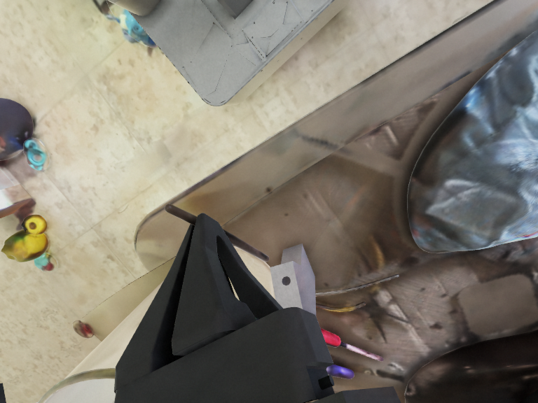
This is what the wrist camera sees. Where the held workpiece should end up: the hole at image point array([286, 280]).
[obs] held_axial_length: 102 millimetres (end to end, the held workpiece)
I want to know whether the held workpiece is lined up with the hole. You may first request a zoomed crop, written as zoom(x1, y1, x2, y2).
zoom(210, 220, 310, 320)
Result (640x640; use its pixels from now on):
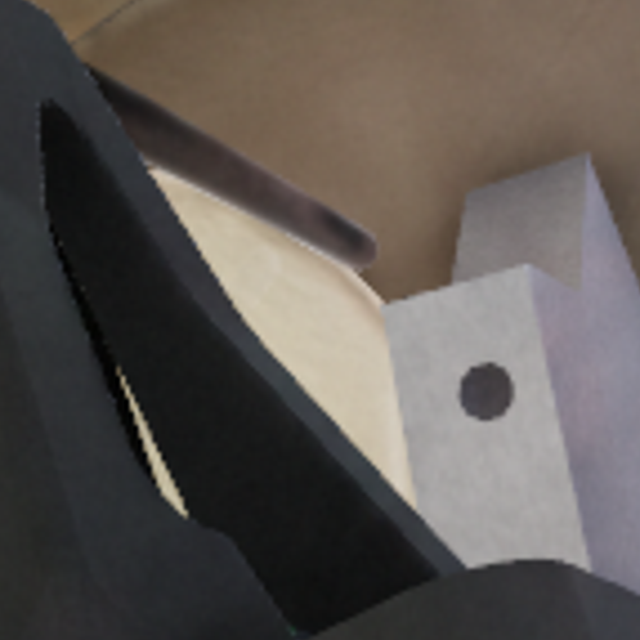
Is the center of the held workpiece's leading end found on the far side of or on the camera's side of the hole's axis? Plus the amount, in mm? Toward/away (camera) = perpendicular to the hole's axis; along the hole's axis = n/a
14 mm to the far side
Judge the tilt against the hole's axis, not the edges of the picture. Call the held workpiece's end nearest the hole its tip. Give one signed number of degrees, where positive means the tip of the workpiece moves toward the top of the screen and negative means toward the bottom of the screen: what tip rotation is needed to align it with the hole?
2
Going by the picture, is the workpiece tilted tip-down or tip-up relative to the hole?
tip-down
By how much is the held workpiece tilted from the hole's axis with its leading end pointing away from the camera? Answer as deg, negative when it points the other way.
-6
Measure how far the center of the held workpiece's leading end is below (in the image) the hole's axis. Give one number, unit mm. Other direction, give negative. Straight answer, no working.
-9
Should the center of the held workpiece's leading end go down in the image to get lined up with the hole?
yes
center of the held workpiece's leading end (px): (367, 254)
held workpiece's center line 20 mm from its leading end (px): (280, 209)
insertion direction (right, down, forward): [0.40, 0.36, 0.84]
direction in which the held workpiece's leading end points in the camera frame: [0.47, 0.41, 0.78]
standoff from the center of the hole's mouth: 16 mm
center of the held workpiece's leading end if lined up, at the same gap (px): (436, 373)
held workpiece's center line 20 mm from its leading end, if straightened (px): (292, 219)
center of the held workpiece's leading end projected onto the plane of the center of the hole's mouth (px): (419, 278)
